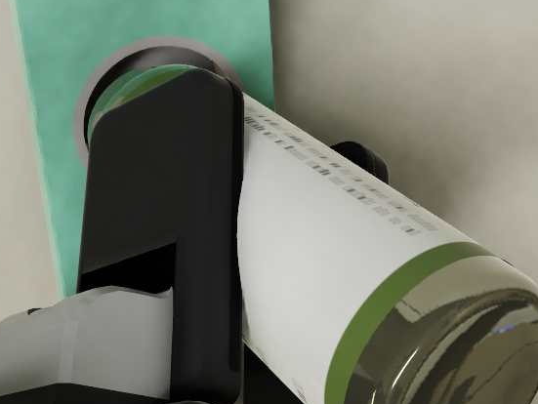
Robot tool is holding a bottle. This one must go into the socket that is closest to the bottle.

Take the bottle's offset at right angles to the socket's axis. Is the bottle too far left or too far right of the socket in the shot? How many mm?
Left, 3.7 mm
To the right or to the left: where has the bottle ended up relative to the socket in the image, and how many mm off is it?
To the left, 3.7 mm
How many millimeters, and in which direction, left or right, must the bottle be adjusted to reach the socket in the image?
3.7 mm, right
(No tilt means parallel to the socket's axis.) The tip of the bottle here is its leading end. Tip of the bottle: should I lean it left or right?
Right.
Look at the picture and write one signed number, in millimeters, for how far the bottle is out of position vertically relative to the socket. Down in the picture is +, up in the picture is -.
-1.6 mm
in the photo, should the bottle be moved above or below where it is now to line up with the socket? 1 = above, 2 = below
2
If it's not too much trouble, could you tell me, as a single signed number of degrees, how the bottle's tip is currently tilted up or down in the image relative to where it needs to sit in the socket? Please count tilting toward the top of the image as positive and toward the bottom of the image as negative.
+5°
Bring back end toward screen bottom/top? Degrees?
Toward screen top, 5°
